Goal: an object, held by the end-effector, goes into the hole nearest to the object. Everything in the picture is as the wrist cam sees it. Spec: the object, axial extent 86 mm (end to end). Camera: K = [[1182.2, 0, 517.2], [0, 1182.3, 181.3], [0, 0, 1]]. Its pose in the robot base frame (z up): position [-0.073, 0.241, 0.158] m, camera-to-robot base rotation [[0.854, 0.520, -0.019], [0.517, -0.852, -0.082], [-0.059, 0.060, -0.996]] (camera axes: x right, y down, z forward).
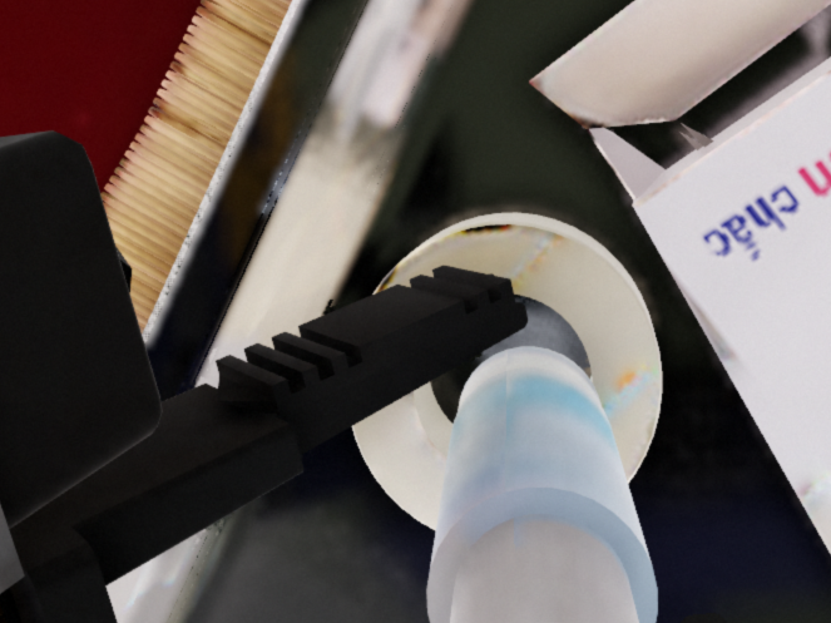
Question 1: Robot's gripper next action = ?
Swing the object's back end 3.7° left, pivoting on its leading end. Move the object 4 mm left and 4 mm up in the image. Then slide it straight in.
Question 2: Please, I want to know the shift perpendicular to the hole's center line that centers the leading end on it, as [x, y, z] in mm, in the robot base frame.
[-5.7, 1.2, 0.0]
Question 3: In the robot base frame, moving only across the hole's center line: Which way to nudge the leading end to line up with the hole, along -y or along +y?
+y
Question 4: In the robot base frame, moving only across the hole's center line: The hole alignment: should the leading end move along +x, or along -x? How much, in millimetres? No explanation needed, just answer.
-x, 6 mm
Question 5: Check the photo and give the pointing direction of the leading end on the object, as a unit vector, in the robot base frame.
[-0.06, -0.02, -1.00]
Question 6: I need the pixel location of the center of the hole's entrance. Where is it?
(502, 386)
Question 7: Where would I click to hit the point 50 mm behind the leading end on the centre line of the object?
(538, 547)
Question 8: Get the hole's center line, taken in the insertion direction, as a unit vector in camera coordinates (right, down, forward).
[0.06, -0.06, 1.00]
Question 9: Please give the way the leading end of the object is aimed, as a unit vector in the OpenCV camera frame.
[-0.01, -0.07, 1.00]
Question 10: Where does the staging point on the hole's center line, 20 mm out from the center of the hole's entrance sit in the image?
(491, 421)
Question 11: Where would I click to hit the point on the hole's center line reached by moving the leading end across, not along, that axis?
(500, 390)
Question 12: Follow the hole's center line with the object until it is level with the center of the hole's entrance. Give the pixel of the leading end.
(530, 412)
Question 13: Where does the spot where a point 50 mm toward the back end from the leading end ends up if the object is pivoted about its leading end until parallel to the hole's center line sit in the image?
(506, 542)
